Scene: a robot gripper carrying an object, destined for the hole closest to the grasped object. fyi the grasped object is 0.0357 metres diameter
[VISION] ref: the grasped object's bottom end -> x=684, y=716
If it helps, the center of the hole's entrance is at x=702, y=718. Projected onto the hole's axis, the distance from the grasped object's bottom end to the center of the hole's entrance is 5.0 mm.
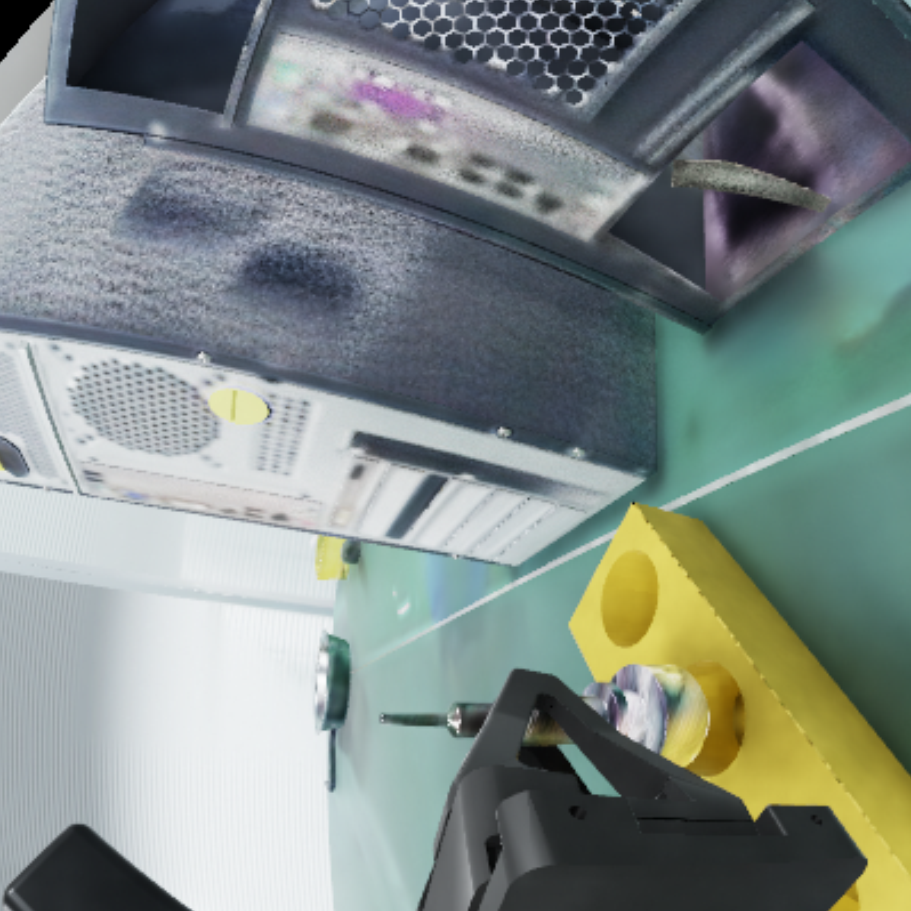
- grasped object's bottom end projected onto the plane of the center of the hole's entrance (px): x=695, y=716
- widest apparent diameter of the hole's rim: 118 px
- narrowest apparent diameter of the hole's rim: 80 px
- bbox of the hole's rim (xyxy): [665, 660, 745, 777]
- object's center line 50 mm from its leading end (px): x=561, y=719

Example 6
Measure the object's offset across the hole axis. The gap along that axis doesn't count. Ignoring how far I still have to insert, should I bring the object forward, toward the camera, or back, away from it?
I should bring it forward.
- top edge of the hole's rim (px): x=702, y=660
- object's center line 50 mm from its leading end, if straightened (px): x=559, y=715
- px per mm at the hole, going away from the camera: 1.9
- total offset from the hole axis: 4.0 mm
